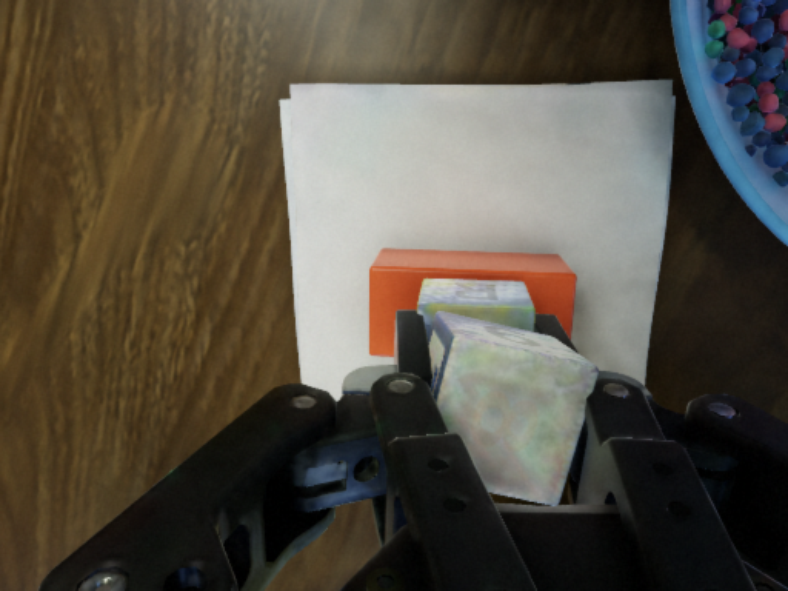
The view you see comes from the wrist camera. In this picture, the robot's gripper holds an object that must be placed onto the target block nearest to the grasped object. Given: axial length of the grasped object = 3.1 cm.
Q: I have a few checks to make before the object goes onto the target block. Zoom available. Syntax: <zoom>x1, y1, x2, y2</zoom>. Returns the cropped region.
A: <zoom>370, 260, 590, 480</zoom>
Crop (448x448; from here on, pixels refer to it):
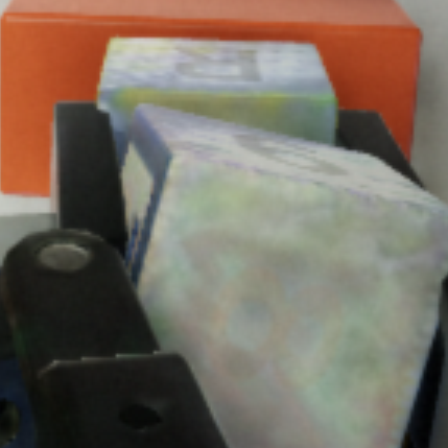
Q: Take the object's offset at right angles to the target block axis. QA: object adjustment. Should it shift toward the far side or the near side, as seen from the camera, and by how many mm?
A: Near side, 1.8 mm
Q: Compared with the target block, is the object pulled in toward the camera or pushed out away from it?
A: Pushed out
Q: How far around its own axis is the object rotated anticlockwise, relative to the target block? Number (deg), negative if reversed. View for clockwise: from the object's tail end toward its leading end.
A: -14
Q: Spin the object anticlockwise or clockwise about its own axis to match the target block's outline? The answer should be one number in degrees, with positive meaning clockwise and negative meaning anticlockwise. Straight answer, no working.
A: -14
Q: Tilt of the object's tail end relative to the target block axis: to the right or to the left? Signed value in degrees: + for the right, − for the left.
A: 8
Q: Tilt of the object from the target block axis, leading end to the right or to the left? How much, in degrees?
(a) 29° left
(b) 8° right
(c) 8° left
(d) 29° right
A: c
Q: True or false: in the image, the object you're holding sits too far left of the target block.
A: False
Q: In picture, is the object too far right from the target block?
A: Yes
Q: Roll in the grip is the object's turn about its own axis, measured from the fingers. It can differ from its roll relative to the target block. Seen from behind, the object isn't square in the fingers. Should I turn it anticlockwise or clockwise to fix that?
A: anticlockwise
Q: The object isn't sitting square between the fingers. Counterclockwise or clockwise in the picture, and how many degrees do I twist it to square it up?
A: Counterclockwise, 12°
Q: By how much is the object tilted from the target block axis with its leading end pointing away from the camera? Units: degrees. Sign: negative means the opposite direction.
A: 5
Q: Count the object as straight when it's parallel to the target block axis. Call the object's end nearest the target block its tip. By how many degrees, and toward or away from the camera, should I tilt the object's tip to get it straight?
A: 5 degrees, toward the camera.
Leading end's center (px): [224, 247]
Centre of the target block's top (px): [212, 206]
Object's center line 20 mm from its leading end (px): [258, 300]
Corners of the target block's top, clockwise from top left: [96, 88], [340, 96], [325, 320], [92, 309]
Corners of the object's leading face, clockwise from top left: [136, 96], [378, 155], [309, 391], [72, 337]
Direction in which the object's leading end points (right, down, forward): [-0.04, -0.14, 0.99]
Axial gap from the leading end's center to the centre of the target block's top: 9.2 mm
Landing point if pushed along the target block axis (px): [221, 219]
